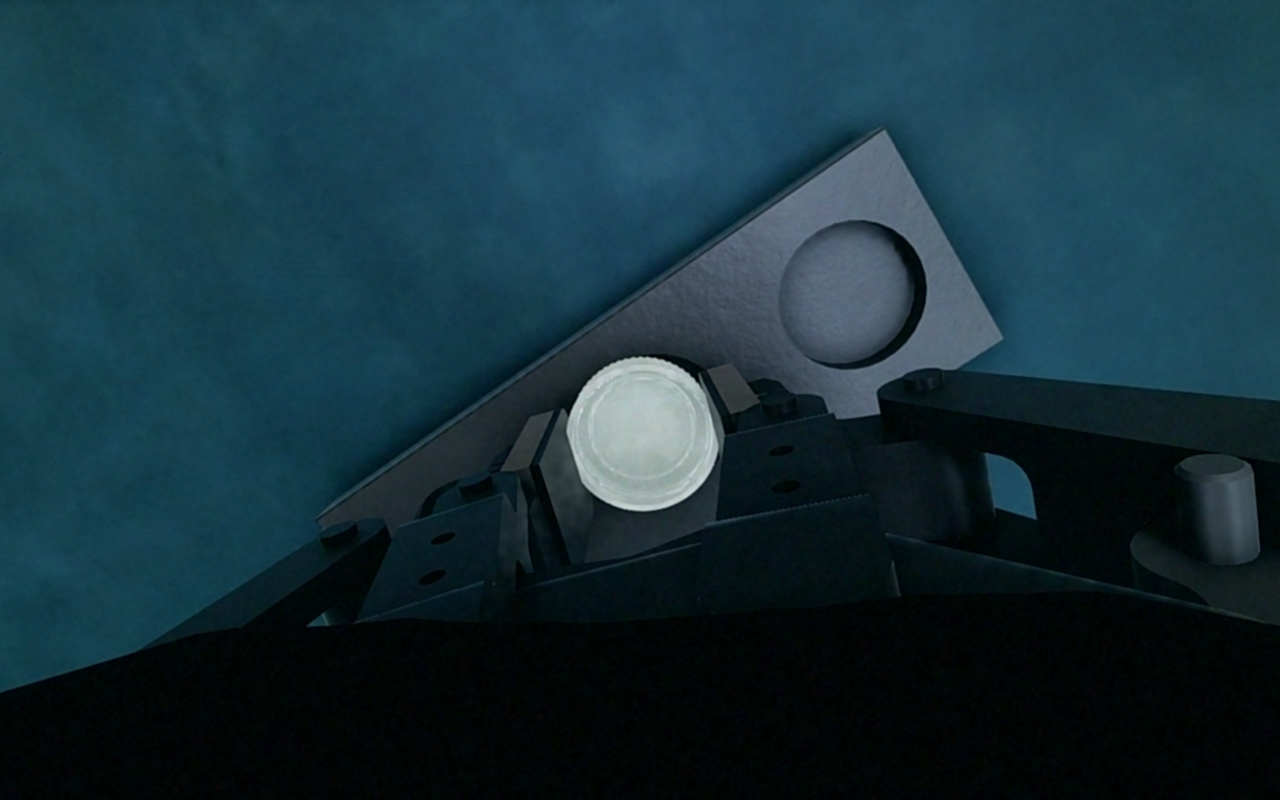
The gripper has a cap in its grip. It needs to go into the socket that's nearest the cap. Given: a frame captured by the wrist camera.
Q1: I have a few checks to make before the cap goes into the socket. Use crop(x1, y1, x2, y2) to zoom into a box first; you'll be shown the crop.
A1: crop(480, 250, 780, 550)
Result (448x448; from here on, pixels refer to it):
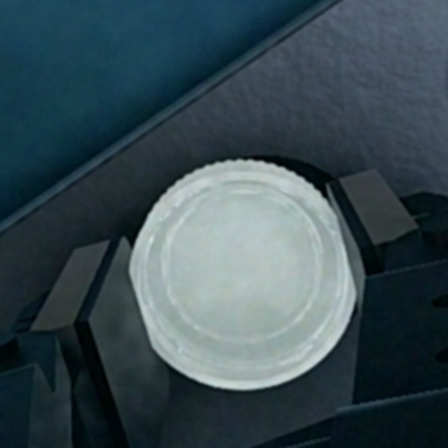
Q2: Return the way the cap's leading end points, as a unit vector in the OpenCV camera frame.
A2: [-0.01, -0.24, 0.97]
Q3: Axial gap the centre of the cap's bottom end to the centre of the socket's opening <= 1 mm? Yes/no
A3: yes
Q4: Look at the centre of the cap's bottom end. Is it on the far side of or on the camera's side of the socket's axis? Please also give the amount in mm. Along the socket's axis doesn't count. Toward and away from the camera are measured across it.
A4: 0 mm
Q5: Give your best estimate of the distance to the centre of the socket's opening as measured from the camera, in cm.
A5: 15.2 cm
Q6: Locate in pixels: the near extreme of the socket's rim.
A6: (259, 155)
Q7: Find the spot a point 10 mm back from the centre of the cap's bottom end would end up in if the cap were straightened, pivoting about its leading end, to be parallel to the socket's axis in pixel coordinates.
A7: (242, 281)
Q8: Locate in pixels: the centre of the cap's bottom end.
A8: (242, 260)
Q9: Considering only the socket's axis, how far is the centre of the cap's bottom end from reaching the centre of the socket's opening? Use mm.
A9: 1 mm
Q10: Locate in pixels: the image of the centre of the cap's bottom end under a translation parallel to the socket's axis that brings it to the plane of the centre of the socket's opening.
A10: (242, 259)
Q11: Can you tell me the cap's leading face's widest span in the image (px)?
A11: 208 px
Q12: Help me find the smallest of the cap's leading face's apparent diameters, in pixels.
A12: 199 px
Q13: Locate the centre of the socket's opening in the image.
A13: (266, 260)
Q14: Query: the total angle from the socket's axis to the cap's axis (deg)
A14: 0 degrees
